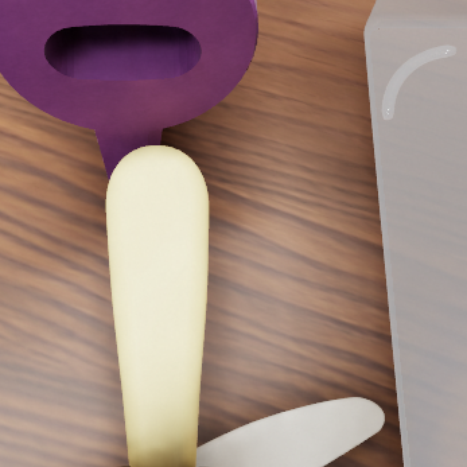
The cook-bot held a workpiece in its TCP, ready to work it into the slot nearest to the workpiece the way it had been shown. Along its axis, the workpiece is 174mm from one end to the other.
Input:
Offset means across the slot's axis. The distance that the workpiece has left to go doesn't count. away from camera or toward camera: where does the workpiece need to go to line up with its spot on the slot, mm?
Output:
toward camera, 24.9 mm

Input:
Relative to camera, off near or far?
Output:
Far

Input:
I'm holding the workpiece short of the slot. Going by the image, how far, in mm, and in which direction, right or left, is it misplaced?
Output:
5.7 mm, right

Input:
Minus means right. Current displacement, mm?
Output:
-5.7 mm

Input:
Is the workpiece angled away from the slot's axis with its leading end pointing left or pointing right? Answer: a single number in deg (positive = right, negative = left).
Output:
0

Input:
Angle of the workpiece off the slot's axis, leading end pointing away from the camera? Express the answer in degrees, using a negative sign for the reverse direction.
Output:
-5

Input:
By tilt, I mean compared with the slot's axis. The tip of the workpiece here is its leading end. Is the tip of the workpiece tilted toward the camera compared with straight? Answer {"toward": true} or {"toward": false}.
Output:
{"toward": true}
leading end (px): [155, 147]
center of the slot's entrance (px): [123, 54]
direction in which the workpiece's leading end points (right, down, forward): [-0.03, -0.99, 0.12]
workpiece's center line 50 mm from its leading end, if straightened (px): [164, 372]
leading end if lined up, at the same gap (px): [123, 65]
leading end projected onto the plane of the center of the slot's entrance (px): [155, 138]
